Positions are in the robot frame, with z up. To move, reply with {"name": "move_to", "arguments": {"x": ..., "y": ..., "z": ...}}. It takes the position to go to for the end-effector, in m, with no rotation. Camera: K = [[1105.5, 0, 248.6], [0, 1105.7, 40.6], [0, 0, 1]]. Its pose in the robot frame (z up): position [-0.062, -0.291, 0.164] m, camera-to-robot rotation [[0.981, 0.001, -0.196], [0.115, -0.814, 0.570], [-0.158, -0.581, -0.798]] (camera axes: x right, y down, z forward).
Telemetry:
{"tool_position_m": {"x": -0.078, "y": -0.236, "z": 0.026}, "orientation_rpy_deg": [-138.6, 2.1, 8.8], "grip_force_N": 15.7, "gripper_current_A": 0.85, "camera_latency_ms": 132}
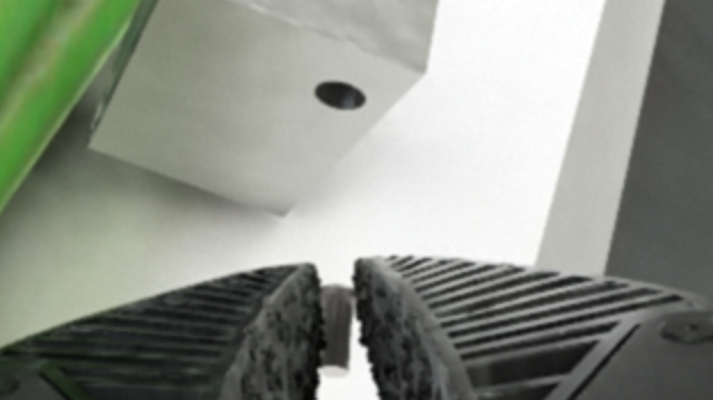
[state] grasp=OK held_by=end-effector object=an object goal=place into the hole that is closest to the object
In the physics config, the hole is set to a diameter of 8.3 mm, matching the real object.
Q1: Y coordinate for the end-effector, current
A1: -0.236
